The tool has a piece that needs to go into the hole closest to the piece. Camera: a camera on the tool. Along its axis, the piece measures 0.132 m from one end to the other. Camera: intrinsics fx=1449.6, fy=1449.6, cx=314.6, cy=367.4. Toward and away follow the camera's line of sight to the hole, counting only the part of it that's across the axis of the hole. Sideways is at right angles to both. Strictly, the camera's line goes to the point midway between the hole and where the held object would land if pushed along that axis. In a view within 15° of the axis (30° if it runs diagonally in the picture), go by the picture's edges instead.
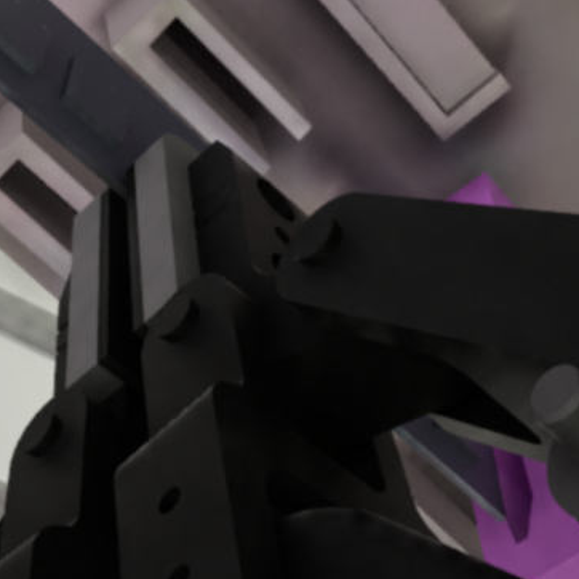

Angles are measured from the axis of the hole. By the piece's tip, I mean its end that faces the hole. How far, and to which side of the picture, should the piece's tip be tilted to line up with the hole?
3° to the left

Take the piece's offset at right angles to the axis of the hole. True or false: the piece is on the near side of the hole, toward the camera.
False

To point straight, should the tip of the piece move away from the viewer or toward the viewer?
away
